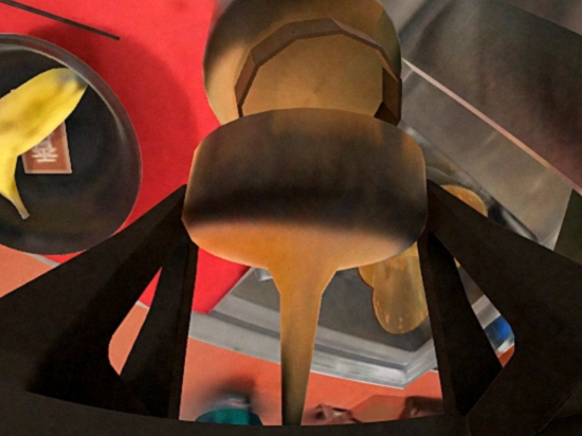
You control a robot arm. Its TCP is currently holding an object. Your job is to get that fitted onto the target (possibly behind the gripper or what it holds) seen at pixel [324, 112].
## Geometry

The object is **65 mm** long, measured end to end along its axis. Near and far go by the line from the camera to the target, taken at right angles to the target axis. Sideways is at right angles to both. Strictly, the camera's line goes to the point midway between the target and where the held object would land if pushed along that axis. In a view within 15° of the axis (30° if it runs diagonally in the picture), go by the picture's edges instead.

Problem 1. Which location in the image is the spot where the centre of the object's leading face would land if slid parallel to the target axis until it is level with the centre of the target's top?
[290, 127]

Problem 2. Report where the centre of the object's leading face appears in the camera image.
[308, 176]

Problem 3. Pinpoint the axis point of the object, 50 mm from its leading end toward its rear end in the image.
[309, 370]

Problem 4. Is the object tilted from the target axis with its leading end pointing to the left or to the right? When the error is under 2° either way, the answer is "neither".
right

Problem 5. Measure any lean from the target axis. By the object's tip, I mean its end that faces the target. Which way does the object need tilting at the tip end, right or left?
Left

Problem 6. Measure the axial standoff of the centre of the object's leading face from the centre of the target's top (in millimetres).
27.6 mm

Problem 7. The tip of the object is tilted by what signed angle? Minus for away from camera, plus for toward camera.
+22°

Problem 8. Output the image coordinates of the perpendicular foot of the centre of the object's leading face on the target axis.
[350, 158]

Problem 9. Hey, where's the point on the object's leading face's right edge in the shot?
[426, 160]

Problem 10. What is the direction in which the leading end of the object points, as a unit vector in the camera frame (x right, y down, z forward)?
[0.00, -0.83, 0.56]

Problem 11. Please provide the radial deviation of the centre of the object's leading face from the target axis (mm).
11.9 mm
